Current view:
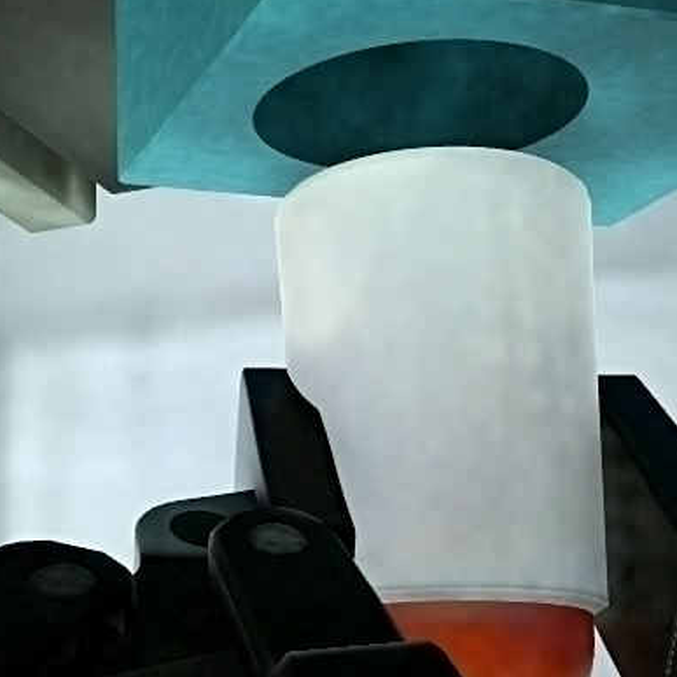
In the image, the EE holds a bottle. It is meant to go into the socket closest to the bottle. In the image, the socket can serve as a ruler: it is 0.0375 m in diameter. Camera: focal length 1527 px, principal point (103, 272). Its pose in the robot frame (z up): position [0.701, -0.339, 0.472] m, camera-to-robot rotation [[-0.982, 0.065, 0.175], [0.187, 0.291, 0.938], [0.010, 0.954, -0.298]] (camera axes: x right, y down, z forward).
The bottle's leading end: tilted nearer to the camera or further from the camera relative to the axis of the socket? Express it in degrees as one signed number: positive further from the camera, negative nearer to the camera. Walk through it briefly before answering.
Leading end at (428, 203)
30 mm back along its center line: (444, 466)
If it were straight, that would be at (449, 468)
The difference has a component of 1.7 px nearer to the camera
At about 1.6 px/mm, that's 1.7 / 1.6 = 1.1 mm
Its tail end leans asin(1.1 / 30) = 2° that way, so its leading end points further from the camera
So: 2
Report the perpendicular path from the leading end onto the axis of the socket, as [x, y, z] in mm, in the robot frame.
[0.5, -0.6, 0.0]
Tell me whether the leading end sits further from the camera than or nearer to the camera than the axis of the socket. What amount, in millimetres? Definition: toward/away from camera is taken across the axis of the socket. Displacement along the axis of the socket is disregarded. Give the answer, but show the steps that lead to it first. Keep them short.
Leading end at (428, 203), socket at (417, 112)
Gap along the axis ≈ 10.9 mm
Pushed straight in, it lands at (421, 113)
Its miss has a component of 2.2 px further from the camera
Scale that way ≈ 3.39 px/mm
Offset = 2.2 / 3.39 = 0.6 mm
So: 0.6 mm further
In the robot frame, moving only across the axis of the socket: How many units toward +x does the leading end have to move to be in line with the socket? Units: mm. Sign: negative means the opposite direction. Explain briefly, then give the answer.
Move to the right ≈ -0.5 mm, along [-1.00, -0.04, 0.00]
Move further from the camera ≈ -0.7 mm, along [-0.04, 1.00, 0.00]
x: -0.5 × -1.0 + -0.7 × -0.04 = 0.5 mm
So: 0.5
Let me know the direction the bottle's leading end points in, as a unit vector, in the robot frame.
[-0.02, 0.03, -1.00]
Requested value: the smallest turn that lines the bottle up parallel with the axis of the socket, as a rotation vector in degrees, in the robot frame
[-2, -1, 0]
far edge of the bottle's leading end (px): (432, 254)
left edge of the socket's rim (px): (253, 127)
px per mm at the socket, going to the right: 9.0
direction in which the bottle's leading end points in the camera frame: [0.02, -0.94, 0.33]
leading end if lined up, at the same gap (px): (424, 201)
